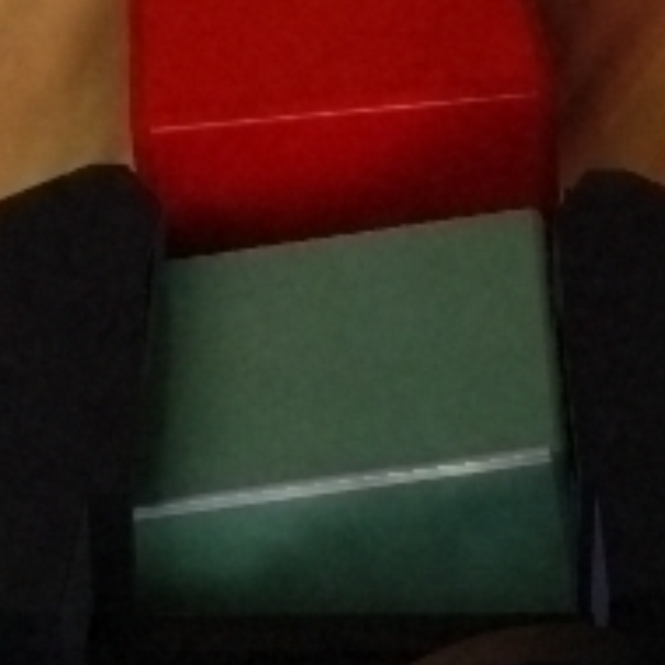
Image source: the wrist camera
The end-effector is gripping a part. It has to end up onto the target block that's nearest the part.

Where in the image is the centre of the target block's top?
(357, 275)
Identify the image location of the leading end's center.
(362, 410)
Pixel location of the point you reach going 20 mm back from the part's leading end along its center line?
(362, 590)
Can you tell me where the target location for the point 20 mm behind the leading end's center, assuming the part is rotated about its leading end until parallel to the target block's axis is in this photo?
(387, 599)
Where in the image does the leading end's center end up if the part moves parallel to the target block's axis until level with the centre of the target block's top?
(350, 322)
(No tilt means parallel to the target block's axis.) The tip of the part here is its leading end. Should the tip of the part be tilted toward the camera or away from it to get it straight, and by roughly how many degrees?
Toward the camera, 2.8°
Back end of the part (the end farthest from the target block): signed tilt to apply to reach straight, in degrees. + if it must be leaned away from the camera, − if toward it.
2.8°
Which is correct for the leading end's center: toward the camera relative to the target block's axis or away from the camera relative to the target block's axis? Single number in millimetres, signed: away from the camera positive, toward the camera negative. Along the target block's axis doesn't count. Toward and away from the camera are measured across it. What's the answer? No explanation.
4.0
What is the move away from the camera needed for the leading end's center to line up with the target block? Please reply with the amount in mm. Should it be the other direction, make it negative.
-4.0
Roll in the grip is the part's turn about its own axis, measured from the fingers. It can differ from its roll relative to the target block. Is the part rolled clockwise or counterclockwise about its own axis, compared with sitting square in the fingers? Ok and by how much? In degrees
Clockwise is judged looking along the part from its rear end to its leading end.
counterclockwise, 9.5 deg
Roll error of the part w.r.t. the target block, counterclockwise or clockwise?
counterclockwise
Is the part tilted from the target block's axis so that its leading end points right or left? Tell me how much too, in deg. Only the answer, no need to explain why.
right, 4.3 deg
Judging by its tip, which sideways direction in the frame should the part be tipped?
Left
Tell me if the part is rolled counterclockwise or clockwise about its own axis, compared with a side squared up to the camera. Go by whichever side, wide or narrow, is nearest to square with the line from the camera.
counterclockwise
